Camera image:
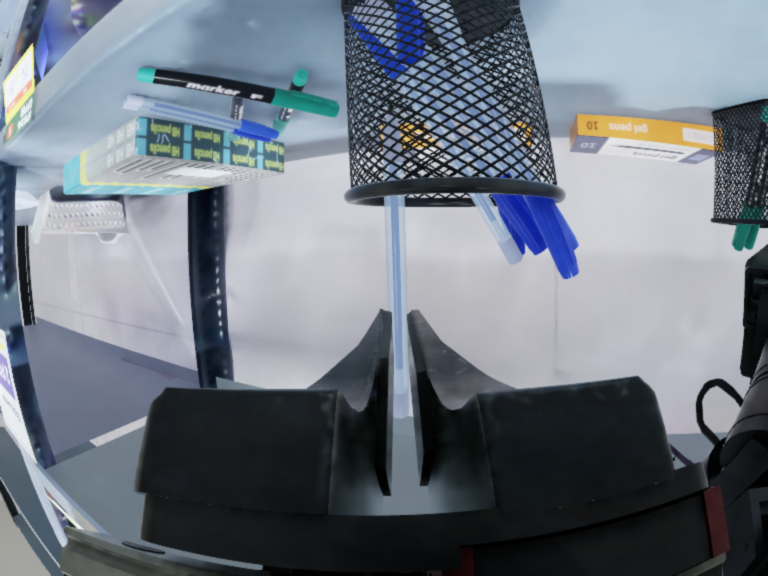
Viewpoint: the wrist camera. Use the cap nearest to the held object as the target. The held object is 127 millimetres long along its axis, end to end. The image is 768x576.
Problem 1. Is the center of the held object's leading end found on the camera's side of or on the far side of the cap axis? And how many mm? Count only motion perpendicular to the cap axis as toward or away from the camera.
Camera's side, 1 mm

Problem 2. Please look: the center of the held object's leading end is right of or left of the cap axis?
Left

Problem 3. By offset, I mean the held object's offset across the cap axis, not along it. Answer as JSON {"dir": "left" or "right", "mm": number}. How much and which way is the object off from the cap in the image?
{"dir": "left", "mm": 8}

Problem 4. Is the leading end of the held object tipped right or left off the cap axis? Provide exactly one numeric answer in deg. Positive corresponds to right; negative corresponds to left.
-1

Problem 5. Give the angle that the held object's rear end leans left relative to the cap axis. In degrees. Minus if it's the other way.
-1

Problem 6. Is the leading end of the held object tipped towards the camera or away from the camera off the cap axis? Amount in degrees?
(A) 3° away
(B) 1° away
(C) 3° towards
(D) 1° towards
C

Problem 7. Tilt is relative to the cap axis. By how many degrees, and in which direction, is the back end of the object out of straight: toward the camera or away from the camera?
3°, away from the camera
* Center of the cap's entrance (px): (409, 61)
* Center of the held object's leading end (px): (390, 99)
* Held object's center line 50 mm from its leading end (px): (395, 230)
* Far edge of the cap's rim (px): (409, 64)
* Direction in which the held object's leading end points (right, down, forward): [-0.04, -0.98, -0.21]
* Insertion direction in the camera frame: [-0.02, -0.99, -0.16]
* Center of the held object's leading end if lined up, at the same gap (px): (410, 99)
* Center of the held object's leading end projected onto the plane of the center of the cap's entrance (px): (389, 60)
